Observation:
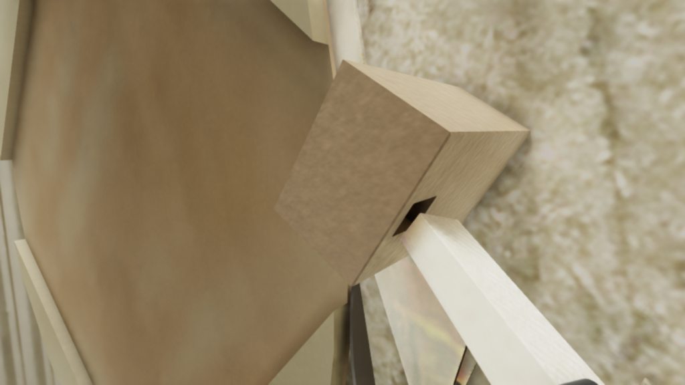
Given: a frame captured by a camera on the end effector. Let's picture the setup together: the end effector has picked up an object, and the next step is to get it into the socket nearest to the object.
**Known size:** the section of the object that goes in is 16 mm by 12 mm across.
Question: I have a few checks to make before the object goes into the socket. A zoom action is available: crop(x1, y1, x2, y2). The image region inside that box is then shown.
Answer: crop(320, 85, 620, 385)
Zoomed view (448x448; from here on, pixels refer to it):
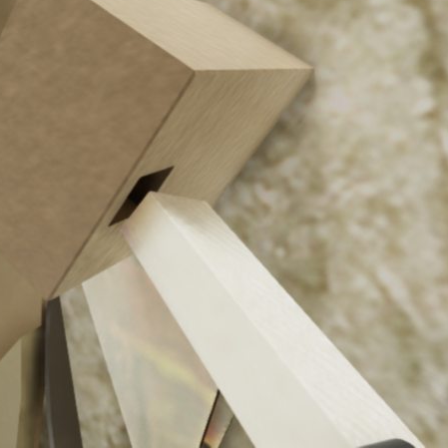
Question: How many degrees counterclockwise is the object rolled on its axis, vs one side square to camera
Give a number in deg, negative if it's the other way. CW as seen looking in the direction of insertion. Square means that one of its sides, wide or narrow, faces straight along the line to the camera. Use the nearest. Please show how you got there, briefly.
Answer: Across its leading end, its midline runs from (147, 234) to (177, 193)
Square to the camera, that would run from (139, 229) to (185, 198)
So it's rolled about 30° counterclockwise
So: 30
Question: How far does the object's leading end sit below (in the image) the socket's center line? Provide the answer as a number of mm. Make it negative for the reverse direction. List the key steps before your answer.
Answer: Leading end at (162, 214), socket at (142, 195)
Gap along the axis ≈ 5.5 mm
Pushed straight in, it lands at (141, 196)
Its miss has a component of 1.9 px toward the bottom of the picture
Scale that way ≈ 4.89 px/mm
Offset = 1.9 / 4.89 = 0.4 mm
So: 0.4
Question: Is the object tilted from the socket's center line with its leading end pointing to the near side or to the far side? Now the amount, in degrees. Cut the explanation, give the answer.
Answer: 25° to the far side
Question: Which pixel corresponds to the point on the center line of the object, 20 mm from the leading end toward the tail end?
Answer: (217, 289)
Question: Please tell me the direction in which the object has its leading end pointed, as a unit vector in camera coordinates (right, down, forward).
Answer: [-0.33, -0.60, 0.72]
